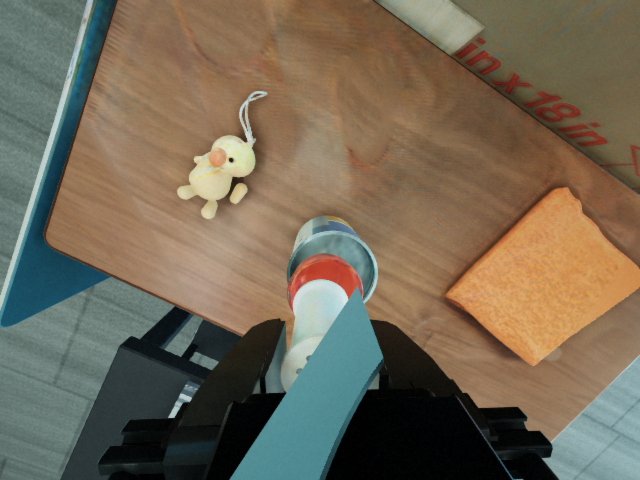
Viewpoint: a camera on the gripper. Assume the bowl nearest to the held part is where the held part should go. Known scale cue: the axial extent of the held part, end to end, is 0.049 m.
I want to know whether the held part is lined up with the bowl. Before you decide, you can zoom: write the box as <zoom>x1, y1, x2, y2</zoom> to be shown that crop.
<zoom>250, 210, 420, 380</zoom>
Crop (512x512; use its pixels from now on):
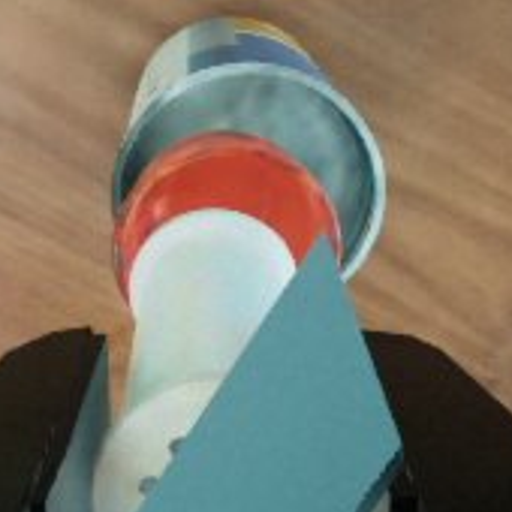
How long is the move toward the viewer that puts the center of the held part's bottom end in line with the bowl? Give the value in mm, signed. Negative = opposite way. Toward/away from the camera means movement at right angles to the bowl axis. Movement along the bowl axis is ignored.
-4.9
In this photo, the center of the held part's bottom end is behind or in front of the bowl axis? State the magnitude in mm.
4.9 mm in front
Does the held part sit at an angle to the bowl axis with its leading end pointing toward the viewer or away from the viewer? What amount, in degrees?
1° away
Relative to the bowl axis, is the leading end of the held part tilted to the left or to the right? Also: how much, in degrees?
1° right
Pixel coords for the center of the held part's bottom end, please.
[213, 287]
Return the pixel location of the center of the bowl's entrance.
[227, 255]
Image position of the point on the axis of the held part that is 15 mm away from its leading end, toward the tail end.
[215, 333]
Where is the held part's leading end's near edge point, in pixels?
[206, 208]
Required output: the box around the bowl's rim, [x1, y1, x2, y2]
[122, 156, 330, 348]
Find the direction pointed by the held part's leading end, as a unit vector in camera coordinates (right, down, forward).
[-0.01, -0.23, 0.97]
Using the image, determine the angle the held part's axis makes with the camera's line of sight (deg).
28
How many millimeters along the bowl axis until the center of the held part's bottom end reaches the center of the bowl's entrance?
21.6 mm
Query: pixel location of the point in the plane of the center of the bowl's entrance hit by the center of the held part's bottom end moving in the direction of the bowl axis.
[210, 234]
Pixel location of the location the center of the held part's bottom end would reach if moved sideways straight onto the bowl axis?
[233, 310]
